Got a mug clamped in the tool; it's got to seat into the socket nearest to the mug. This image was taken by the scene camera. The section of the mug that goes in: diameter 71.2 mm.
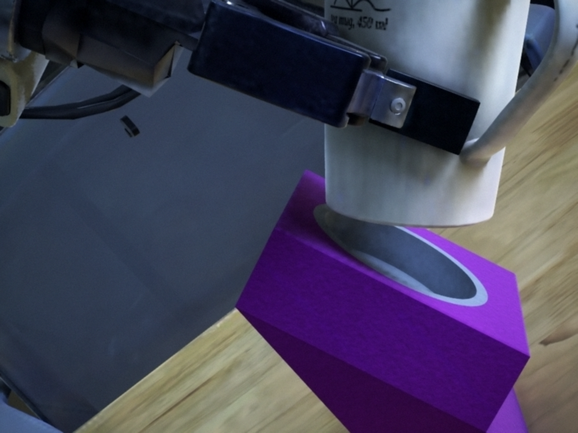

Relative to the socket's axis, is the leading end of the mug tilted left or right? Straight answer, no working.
right
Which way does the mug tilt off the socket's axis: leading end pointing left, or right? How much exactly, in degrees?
right, 22.8°
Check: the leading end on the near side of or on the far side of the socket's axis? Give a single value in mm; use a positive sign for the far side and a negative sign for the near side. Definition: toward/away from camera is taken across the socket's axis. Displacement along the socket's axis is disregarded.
-20.0
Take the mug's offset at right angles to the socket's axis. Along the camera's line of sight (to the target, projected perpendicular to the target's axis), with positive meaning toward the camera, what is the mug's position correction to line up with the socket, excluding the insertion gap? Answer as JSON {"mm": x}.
{"mm": -20.0}
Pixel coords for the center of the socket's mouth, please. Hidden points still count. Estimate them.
(400, 252)
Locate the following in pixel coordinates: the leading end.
(408, 209)
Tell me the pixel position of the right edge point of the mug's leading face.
(493, 218)
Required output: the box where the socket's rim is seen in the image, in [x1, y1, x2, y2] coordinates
[325, 209, 476, 299]
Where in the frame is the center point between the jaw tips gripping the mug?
(482, 120)
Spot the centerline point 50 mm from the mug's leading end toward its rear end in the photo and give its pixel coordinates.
(418, 88)
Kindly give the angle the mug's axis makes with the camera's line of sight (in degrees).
78.0°
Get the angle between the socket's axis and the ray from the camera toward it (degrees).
74.8°
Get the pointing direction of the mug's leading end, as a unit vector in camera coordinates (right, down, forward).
[-0.06, 0.97, 0.22]
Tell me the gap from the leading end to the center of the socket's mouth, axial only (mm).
23.1 mm
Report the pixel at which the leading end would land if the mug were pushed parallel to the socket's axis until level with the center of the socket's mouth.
(383, 257)
